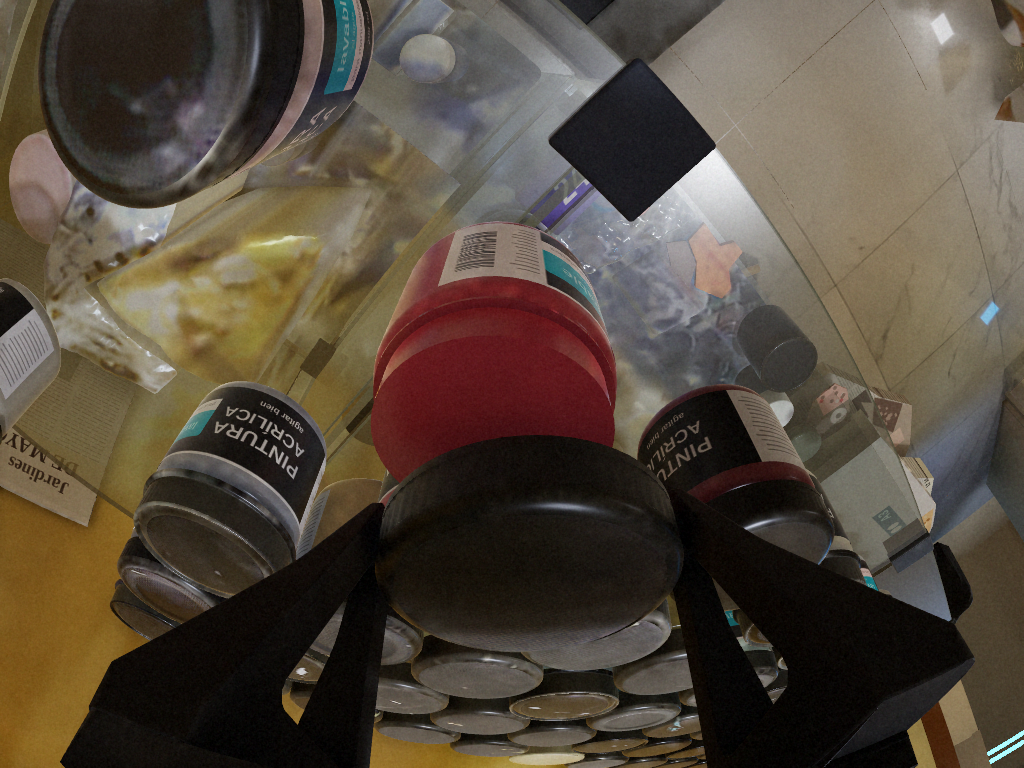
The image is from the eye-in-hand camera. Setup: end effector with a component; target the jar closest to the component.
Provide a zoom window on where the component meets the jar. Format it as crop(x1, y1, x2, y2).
crop(260, 210, 730, 680)
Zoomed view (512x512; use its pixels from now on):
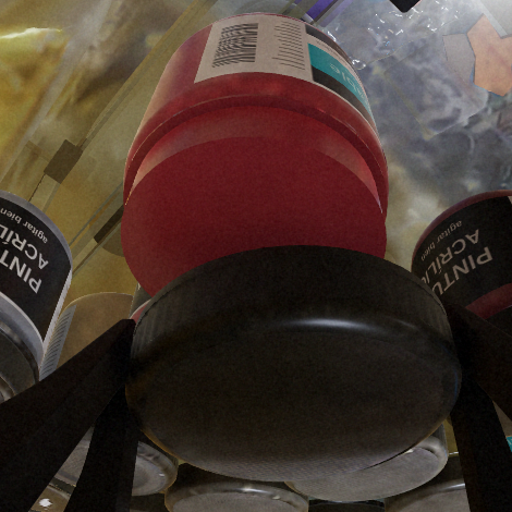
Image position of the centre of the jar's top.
(252, 252)
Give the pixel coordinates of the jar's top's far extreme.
(254, 335)
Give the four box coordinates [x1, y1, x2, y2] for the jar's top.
[120, 136, 387, 335]
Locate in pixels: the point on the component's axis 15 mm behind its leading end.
(295, 422)
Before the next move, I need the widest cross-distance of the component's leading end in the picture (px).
316 px
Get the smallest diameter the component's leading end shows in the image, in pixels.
189 px
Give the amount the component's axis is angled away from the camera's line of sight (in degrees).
54 deg
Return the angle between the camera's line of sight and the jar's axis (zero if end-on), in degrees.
43 deg
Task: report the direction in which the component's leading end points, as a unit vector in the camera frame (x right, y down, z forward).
[-0.02, -0.59, 0.81]
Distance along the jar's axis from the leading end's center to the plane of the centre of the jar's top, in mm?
21.0 mm
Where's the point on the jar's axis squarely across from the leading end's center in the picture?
(249, 324)
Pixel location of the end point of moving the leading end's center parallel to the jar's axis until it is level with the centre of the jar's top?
(290, 292)
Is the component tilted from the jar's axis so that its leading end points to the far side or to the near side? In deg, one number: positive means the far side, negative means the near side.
1
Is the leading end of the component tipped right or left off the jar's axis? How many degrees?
left, 1 deg
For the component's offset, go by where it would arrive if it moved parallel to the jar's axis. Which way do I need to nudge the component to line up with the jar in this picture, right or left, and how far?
Left, 9.1 mm
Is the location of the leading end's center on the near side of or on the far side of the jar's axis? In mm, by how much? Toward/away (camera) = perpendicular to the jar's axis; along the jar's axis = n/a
far side, 13.3 mm
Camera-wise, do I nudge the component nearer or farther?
nearer
